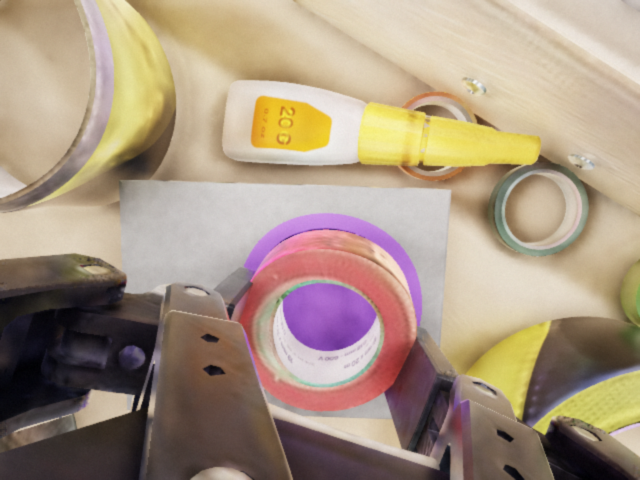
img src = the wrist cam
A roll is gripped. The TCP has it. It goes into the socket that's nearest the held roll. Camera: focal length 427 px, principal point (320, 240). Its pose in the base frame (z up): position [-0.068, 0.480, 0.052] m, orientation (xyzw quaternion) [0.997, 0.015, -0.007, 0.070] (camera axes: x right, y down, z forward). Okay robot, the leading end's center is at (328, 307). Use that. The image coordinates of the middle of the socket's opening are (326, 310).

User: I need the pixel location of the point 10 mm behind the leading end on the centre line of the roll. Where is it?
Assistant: (326, 323)
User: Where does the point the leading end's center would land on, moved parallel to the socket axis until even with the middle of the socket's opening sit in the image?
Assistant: (328, 298)
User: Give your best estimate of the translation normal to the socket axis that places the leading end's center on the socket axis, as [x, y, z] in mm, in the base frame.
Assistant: [-0.5, -4.2, 0.0]
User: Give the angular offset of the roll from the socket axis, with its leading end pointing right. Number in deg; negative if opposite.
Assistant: +4
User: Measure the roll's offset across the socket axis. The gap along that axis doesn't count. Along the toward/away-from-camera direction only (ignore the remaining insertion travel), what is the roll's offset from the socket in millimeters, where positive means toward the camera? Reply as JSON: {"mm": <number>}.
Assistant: {"mm": 4}
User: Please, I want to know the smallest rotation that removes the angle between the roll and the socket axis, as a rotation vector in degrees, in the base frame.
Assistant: [-11, 4, 0]
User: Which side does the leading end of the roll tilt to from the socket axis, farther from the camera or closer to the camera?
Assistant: closer
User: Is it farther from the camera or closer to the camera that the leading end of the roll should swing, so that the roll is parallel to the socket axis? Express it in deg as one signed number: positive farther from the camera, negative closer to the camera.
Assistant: +11
